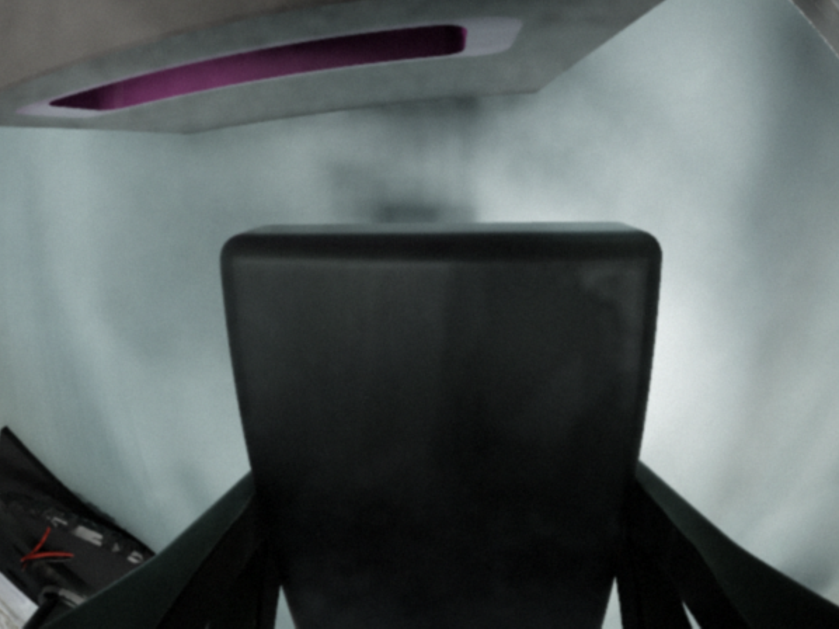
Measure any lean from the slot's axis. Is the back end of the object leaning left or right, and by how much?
Left, 5°

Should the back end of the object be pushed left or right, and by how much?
Right, 5°

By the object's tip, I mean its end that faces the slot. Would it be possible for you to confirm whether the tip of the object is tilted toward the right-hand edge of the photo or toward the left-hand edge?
It is tilted toward the right-hand edge.

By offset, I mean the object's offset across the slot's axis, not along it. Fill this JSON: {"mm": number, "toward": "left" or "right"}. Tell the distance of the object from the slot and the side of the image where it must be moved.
{"mm": 29, "toward": "left"}

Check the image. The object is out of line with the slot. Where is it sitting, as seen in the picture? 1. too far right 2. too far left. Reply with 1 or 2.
1
